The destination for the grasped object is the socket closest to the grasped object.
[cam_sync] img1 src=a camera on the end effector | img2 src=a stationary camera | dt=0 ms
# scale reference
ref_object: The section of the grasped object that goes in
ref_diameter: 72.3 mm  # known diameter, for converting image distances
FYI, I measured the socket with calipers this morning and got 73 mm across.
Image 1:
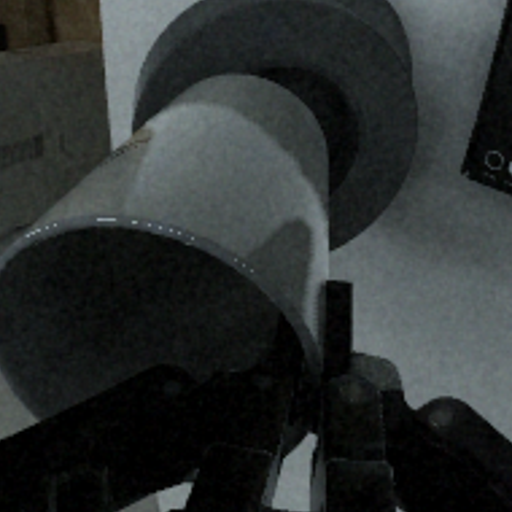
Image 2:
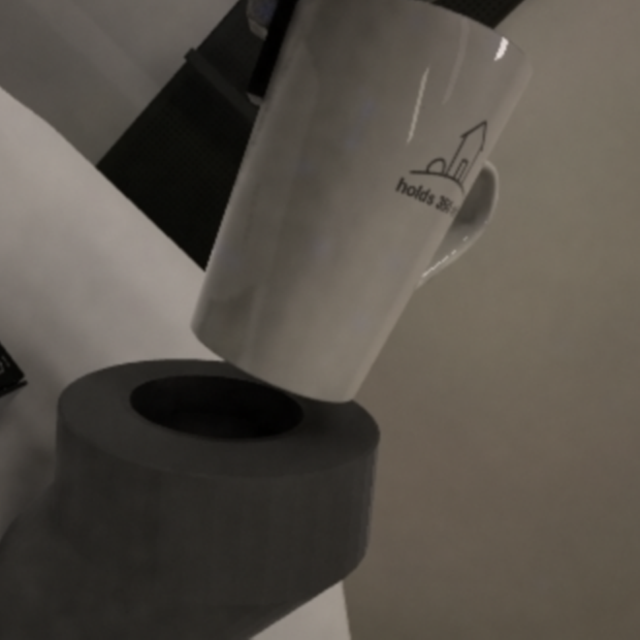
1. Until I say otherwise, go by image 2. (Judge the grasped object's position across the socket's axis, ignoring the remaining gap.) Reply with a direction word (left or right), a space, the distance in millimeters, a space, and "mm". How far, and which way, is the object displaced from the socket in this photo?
right 20.7 mm

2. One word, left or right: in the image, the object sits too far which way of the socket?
right

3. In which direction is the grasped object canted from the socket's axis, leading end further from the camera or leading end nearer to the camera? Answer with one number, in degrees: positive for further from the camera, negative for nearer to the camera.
2.6

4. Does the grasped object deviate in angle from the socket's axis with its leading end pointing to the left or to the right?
left

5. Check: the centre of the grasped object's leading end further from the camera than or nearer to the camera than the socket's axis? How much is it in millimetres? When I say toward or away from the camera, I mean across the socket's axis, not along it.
8.1 mm nearer
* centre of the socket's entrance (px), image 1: [280, 145]
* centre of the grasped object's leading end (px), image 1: [240, 157]
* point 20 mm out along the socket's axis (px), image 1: [289, 165]
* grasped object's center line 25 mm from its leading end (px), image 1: [227, 185]
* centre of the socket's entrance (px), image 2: [215, 402]
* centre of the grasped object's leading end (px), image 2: [269, 354]
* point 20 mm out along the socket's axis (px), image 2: [218, 355]
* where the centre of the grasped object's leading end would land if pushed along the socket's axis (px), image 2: [265, 414]
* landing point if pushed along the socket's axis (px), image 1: [233, 133]

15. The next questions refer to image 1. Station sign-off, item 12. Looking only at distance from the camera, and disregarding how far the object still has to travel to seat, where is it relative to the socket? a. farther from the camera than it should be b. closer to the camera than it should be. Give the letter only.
b
